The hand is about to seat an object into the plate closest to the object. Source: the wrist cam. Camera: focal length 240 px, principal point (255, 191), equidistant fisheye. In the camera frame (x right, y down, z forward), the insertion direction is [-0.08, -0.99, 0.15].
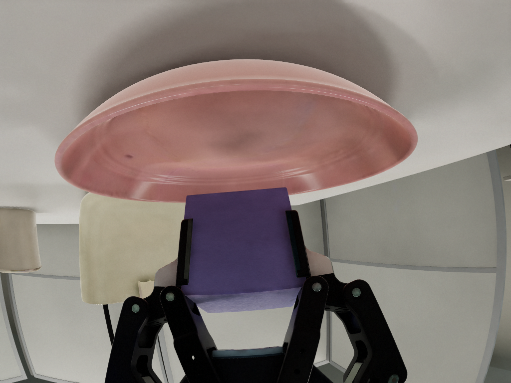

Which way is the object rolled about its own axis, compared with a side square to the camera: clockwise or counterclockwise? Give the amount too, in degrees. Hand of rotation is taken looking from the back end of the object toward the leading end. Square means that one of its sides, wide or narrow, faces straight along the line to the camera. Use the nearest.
3 degrees counterclockwise
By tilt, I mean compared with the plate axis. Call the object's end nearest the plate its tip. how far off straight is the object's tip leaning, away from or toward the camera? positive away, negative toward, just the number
+29°
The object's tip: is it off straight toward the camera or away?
Away, by 29°.
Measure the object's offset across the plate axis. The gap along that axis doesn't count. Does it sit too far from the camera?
Yes.
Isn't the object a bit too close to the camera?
No
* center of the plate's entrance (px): (238, 181)
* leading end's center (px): (239, 216)
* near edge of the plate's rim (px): (233, 91)
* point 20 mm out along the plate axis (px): (240, 214)
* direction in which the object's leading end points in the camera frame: [-0.08, -0.79, 0.60]
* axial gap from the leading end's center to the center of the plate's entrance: 19.6 mm
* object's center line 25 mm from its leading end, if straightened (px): (242, 252)
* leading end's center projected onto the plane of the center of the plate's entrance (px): (237, 188)
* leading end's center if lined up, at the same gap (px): (240, 214)
